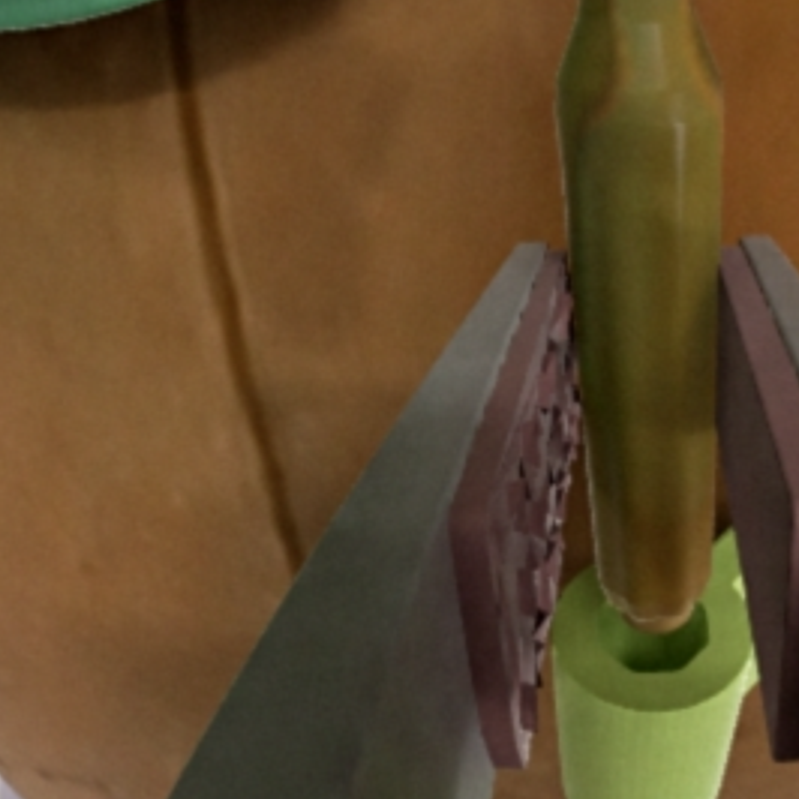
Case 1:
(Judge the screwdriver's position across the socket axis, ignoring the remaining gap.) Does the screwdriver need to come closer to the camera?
No.
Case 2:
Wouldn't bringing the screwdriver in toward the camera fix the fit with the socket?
No
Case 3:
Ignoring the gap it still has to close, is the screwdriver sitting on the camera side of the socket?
Yes
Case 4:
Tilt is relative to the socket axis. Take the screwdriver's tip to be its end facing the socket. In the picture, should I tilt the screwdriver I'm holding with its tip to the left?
Yes
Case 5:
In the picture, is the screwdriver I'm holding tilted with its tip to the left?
No
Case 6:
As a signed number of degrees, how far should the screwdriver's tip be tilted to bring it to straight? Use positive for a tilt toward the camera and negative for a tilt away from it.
-6°
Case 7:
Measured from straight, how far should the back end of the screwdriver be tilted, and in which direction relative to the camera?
6°, toward the camera
